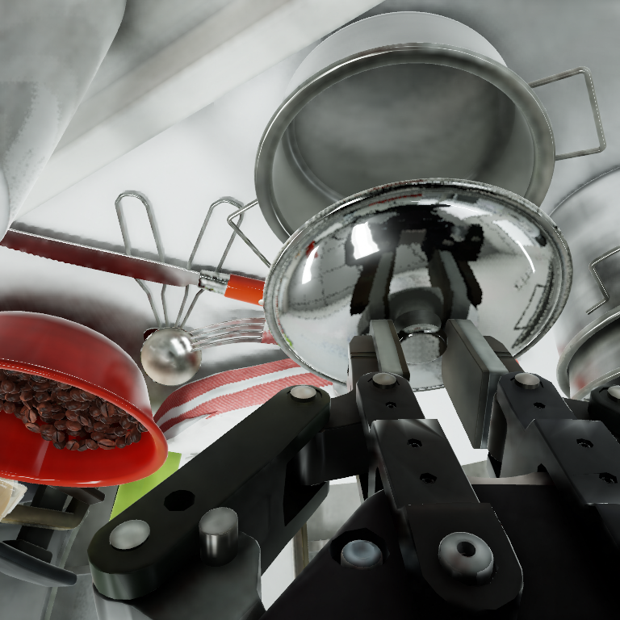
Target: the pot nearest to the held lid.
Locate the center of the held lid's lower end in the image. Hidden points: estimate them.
x=412, y=302

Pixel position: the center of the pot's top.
x=399, y=190

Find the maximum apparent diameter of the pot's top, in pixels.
305 px

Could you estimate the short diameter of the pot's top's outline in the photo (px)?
237 px

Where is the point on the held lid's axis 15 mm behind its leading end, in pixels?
x=418, y=338

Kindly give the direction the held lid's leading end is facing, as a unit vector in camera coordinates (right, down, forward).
[0.00, -0.74, 0.67]

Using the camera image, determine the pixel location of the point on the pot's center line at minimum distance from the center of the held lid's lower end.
x=406, y=271

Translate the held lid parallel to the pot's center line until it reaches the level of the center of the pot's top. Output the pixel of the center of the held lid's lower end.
x=405, y=223

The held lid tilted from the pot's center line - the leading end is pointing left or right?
left

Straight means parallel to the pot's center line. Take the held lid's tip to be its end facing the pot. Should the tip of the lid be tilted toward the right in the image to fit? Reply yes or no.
yes

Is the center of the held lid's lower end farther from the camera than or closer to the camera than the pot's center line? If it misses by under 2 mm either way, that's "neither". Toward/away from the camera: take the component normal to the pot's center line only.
farther

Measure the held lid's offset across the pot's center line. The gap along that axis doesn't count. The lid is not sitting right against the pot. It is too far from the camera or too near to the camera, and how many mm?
Too far from the camera, by 15.3 mm.

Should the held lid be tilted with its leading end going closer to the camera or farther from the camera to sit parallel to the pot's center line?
closer
